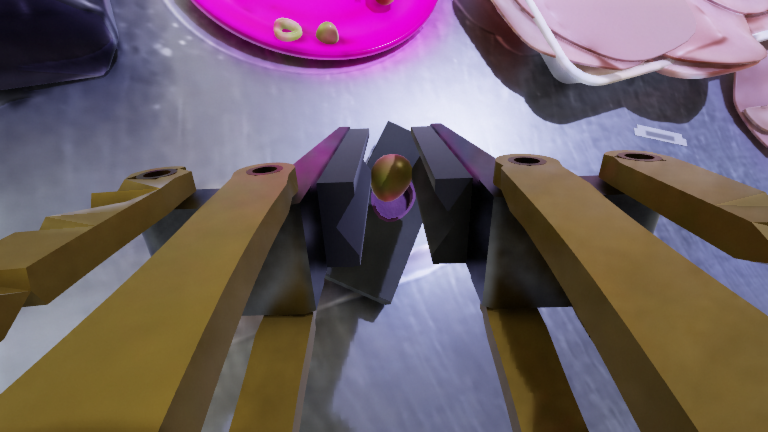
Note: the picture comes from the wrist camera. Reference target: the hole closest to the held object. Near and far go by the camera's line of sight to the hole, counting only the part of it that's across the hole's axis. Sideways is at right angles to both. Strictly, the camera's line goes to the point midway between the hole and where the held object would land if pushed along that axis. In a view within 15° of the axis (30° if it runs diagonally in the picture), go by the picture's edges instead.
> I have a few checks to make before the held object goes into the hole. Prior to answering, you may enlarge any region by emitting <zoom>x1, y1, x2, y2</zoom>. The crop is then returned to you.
<zoom>320, 130, 430, 240</zoom>
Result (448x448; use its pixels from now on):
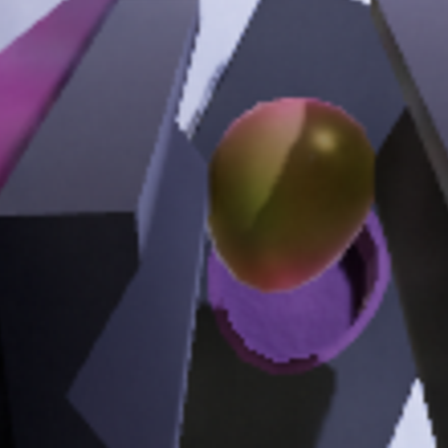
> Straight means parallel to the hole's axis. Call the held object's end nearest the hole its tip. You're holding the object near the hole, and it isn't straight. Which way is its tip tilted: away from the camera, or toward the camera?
away
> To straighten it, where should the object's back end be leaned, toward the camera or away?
It should be leaned away from the camera.
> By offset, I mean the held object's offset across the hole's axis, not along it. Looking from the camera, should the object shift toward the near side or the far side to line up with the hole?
Far side
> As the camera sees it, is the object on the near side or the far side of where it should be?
the near side
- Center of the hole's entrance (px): (299, 275)
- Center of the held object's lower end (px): (287, 200)
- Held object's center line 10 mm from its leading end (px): (306, 175)
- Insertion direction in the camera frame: [-0.16, 0.28, 0.94]
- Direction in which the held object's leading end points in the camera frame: [-0.16, 0.13, 0.98]
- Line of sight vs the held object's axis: 18°
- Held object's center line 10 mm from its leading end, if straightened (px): (306, 159)
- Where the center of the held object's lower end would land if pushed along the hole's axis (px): (252, 274)
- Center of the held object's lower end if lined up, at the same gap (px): (341, 202)
